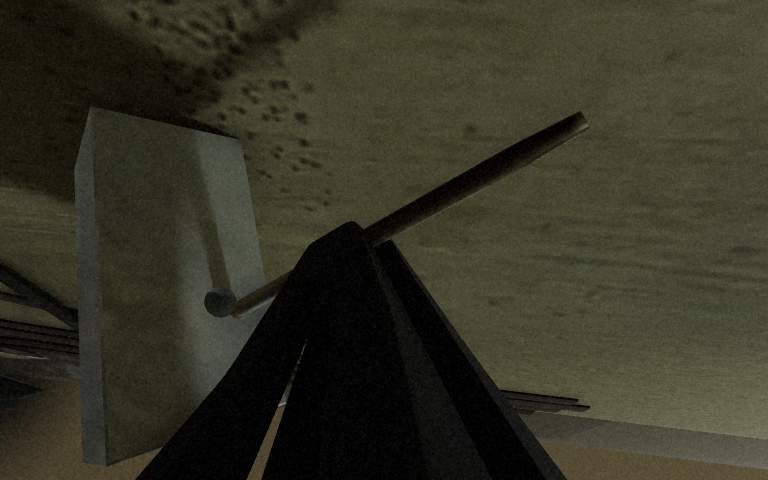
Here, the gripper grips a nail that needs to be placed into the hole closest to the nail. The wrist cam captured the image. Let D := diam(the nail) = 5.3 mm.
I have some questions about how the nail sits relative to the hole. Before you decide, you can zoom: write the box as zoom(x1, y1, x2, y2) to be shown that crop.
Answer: zoom(150, 220, 290, 360)
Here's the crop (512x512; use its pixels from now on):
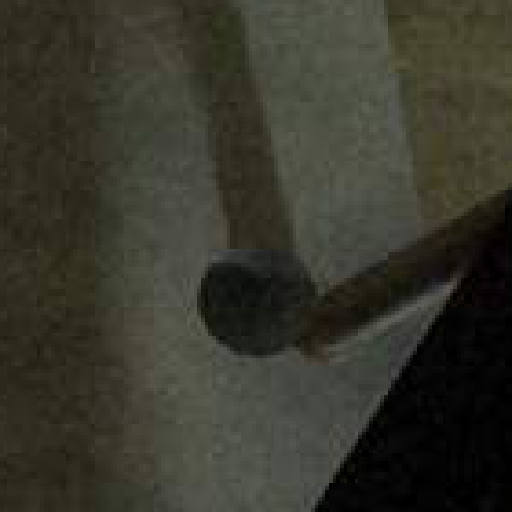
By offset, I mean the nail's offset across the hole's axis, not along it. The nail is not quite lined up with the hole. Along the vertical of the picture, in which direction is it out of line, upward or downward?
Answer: Downward
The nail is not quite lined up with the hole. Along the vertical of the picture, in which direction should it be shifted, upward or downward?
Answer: Upward
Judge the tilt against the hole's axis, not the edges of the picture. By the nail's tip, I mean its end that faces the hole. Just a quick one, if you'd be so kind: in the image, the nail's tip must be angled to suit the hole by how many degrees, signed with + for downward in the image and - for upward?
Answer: -9°
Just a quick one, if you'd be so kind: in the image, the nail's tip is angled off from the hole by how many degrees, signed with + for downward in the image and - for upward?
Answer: +9°
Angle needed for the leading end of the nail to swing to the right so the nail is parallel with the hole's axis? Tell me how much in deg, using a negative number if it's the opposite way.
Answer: 11
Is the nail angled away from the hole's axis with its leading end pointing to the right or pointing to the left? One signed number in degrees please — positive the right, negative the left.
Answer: -11
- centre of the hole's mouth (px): [259, 299]
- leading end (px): [312, 334]
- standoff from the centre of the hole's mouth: 3.1 mm
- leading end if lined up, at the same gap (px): [275, 289]
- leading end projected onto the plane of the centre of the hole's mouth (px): [296, 343]
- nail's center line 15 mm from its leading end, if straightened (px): [400, 282]
